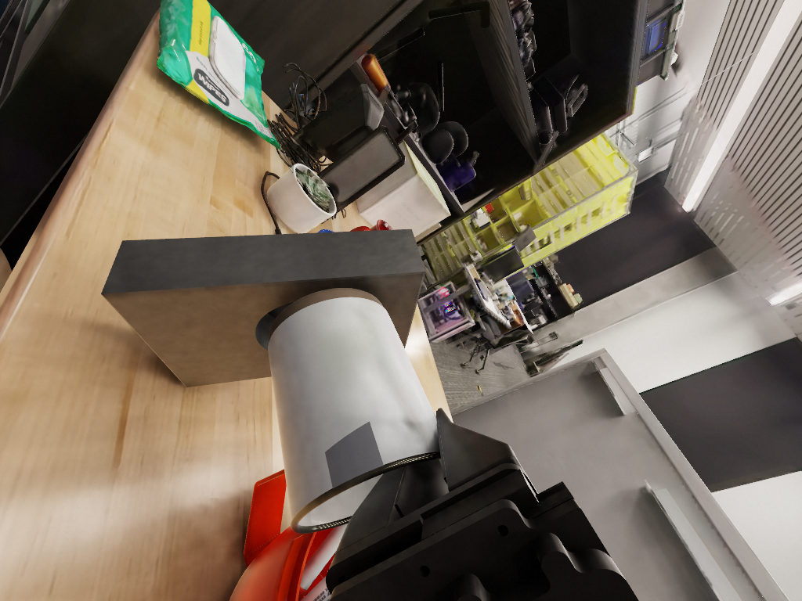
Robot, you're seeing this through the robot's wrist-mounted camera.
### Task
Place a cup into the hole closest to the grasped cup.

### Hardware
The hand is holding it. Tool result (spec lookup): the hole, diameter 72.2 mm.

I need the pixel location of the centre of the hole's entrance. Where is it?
(314, 332)

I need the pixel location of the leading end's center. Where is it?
(328, 326)

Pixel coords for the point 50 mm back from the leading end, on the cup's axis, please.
(351, 400)

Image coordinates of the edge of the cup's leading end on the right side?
(382, 314)

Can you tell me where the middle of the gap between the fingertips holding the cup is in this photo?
(435, 424)

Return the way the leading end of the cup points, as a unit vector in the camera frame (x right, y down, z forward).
[-0.36, -0.72, 0.60]

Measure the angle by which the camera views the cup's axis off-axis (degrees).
53°

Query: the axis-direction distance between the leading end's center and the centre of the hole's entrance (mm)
9.0 mm

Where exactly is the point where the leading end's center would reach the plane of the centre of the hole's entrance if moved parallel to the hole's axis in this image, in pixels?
(327, 313)

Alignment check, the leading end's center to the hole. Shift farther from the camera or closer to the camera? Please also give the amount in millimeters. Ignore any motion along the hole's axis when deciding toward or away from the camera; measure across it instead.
Farther, 19.6 mm

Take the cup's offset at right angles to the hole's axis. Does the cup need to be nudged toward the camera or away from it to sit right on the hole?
Away from it

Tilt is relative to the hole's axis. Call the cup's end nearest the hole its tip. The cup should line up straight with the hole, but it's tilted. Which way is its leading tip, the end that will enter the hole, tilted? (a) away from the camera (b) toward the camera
a

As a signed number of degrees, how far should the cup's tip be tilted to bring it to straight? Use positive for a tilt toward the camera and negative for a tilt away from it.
+5°

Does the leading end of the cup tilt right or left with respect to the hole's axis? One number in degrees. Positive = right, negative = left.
-9

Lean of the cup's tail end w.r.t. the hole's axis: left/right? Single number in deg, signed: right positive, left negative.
9
